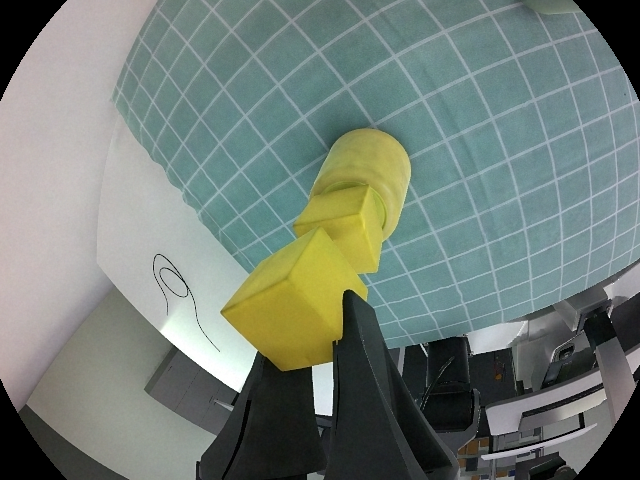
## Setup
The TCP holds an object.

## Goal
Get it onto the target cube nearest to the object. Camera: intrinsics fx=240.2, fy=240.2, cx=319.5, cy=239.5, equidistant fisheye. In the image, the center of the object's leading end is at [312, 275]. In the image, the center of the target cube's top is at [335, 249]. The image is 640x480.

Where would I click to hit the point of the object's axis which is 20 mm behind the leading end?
[297, 306]
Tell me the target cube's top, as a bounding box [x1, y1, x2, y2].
[290, 213, 378, 278]
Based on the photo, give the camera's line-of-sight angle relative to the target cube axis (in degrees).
41
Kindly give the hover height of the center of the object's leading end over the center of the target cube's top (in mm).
20.6
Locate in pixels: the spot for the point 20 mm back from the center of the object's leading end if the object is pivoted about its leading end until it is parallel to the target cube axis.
[295, 311]
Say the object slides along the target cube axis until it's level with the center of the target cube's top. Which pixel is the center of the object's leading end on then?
[326, 246]
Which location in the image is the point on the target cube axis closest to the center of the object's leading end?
[323, 279]
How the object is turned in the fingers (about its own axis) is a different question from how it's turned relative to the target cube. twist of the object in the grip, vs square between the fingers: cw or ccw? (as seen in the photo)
ccw
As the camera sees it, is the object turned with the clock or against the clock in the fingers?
against
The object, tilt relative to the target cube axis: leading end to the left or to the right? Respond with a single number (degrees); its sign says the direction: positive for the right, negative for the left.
0
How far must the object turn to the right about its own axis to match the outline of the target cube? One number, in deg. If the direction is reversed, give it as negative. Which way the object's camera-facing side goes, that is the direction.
18
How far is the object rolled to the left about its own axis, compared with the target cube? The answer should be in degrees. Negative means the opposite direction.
18
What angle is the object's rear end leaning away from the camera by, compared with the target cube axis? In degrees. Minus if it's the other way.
-9
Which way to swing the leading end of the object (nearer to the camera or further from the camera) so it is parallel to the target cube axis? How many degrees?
9° nearer
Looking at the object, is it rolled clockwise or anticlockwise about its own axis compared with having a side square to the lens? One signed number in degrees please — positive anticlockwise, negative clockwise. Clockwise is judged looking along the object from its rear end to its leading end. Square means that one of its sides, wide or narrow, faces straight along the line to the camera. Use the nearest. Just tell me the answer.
-32
